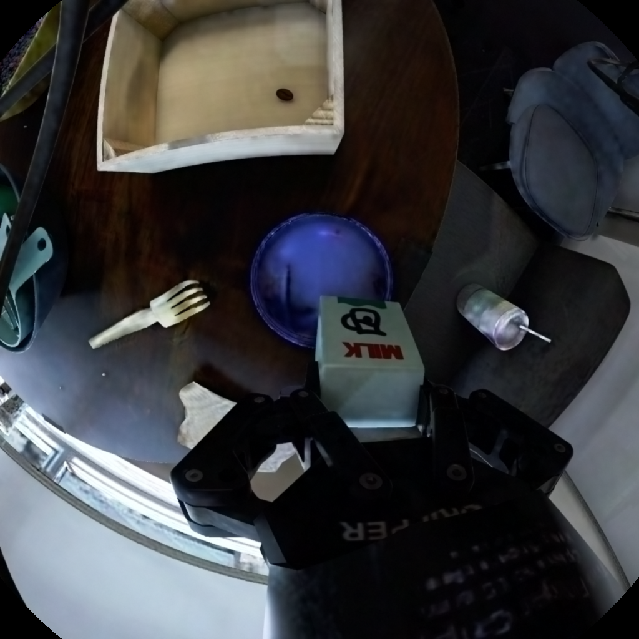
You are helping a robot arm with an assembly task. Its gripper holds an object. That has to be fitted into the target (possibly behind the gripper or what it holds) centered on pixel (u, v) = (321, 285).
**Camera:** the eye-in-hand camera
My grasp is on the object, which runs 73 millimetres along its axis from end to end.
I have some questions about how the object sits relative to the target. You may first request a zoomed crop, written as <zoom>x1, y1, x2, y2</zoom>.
<zoom>120, 150, 510, 540</zoom>
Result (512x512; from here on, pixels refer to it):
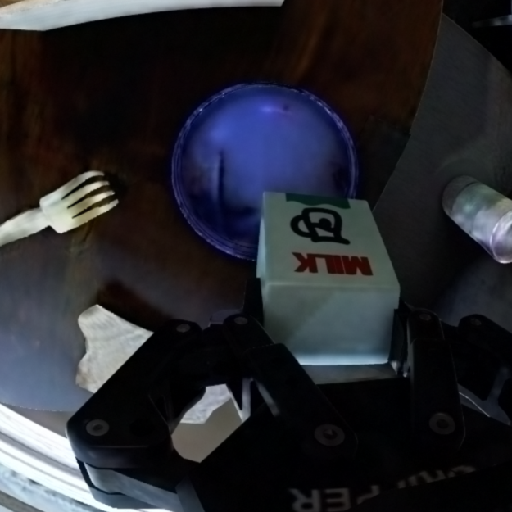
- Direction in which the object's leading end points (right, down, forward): [0.00, -0.64, 0.77]
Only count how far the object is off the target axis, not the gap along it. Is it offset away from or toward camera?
Away
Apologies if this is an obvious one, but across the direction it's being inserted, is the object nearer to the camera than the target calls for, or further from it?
further
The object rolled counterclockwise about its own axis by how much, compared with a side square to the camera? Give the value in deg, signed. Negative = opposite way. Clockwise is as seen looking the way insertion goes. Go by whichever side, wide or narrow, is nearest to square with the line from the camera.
-16
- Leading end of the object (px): (309, 234)
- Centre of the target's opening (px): (265, 177)
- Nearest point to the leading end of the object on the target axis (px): (265, 182)
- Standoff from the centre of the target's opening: 0.0073 m
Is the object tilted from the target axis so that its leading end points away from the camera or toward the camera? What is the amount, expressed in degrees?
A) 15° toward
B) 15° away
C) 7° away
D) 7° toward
A
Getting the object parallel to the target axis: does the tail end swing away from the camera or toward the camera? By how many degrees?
Toward, 15°
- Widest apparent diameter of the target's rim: 181 px
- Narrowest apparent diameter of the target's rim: 173 px
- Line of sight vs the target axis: 18°
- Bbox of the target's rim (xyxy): [174, 84, 355, 258]
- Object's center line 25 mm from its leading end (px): (314, 270)
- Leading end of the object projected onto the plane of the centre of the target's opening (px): (307, 228)
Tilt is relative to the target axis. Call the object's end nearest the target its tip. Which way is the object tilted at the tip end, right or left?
Right
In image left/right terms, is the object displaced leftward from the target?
No
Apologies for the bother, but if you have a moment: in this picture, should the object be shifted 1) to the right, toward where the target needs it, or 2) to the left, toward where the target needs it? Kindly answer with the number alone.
2
